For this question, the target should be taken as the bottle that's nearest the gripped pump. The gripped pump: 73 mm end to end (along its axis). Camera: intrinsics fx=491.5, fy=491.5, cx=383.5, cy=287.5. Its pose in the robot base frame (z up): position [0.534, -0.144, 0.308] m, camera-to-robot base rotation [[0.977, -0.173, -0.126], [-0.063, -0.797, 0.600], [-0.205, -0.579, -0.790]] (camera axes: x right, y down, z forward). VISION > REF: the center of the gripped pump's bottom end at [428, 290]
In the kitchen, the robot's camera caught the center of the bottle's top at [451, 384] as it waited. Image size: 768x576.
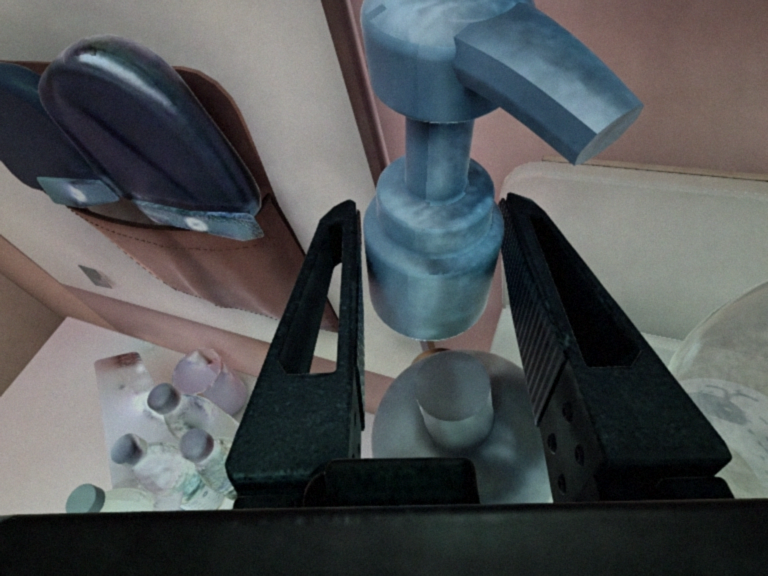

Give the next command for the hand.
Swing the gripped pump's top 10° left and 2° to the far side, pivoting on its lower end. Shift the gripped pump 6.5 mm to the near side. Then push it straight on.
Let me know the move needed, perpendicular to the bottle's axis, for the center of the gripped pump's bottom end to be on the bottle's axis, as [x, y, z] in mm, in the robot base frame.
[0.9, -6.5, 0.0]
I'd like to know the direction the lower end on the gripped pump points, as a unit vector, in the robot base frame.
[-0.17, 0.03, -0.99]
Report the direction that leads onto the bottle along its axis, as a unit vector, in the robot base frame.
[0.00, 0.00, -1.00]
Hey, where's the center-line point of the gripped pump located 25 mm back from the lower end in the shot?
[432, 222]
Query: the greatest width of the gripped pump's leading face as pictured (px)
118
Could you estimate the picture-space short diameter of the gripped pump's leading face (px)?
96
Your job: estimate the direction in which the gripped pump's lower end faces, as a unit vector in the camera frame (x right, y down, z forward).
[0.03, 0.57, 0.82]
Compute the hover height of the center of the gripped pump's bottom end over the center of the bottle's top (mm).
42.4
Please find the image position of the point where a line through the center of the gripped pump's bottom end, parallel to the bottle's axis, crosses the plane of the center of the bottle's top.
[445, 366]
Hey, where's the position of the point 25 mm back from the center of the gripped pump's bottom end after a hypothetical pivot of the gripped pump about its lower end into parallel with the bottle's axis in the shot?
[412, 222]
